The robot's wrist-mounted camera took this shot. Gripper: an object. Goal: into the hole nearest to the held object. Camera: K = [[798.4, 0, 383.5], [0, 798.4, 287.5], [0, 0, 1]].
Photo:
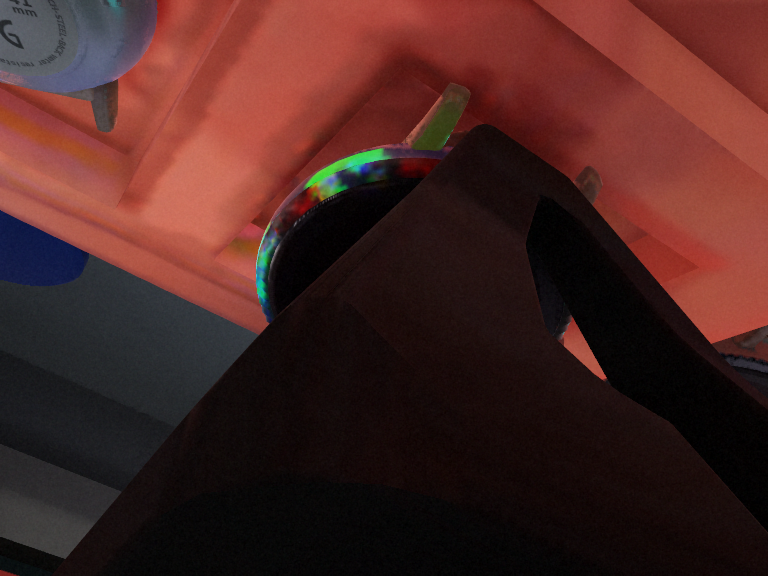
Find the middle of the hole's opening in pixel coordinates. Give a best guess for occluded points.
[428, 262]

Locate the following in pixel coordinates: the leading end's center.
[417, 252]

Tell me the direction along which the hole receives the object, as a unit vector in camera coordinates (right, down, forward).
[0.24, -0.84, 0.50]

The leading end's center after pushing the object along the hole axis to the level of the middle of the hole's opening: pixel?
[434, 188]

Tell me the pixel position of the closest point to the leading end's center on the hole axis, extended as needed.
[413, 320]

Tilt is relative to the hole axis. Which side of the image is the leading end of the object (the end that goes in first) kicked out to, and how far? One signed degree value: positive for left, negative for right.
8°

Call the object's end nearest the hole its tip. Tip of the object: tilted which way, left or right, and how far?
8° to the left

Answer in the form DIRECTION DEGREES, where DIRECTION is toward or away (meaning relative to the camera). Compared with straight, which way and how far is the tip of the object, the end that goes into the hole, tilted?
away 19

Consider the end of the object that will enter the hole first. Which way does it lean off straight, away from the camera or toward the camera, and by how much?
Away from the camera, 19°

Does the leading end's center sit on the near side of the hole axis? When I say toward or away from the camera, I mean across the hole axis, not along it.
yes
